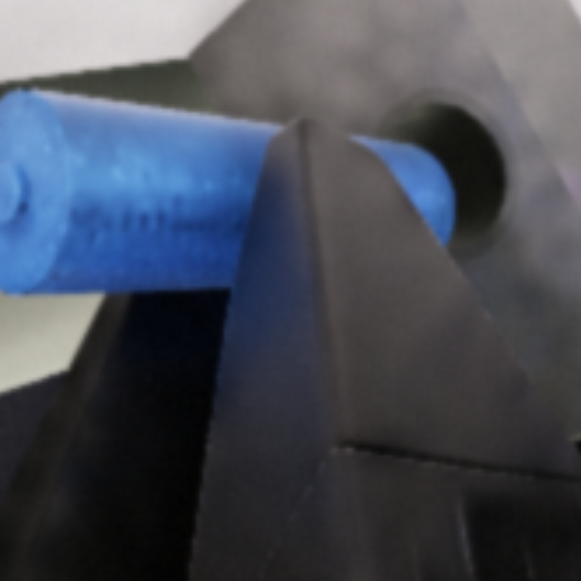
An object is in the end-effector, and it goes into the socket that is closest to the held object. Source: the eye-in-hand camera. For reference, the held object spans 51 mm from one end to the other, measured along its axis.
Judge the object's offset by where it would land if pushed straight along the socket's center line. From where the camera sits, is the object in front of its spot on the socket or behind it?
behind
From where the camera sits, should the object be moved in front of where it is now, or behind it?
in front
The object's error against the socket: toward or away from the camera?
Away
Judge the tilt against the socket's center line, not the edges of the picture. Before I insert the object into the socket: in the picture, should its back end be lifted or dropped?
Dropped
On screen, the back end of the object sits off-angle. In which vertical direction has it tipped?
Up
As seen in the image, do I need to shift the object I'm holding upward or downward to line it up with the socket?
upward
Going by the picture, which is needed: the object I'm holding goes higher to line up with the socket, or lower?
higher
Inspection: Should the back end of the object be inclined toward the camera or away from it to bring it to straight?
The back end should be inclined 5° away from the camera.
